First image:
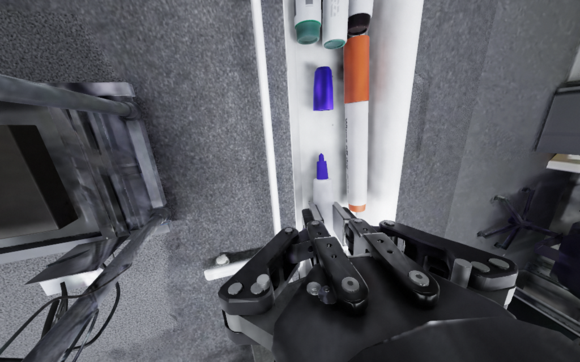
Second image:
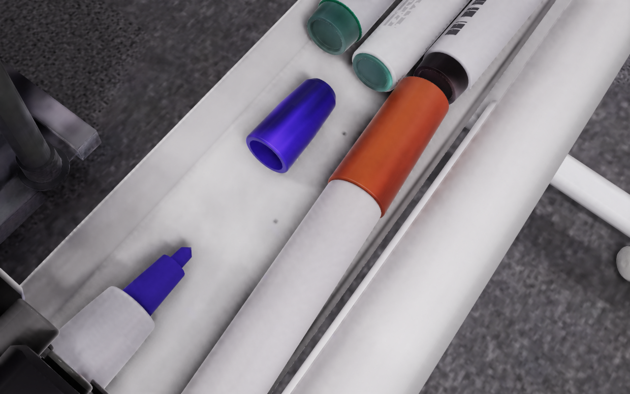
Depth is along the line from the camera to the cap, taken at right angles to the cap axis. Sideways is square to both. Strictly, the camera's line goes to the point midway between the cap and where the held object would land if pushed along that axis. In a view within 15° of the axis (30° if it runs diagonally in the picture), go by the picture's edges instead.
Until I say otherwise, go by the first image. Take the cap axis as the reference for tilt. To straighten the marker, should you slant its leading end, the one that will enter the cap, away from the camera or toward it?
toward
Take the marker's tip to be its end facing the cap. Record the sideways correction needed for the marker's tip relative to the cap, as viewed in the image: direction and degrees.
Right, 2.6°
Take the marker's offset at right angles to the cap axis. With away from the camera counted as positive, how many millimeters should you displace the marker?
-4.0 mm
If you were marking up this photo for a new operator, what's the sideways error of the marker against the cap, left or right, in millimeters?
Left, 1.8 mm
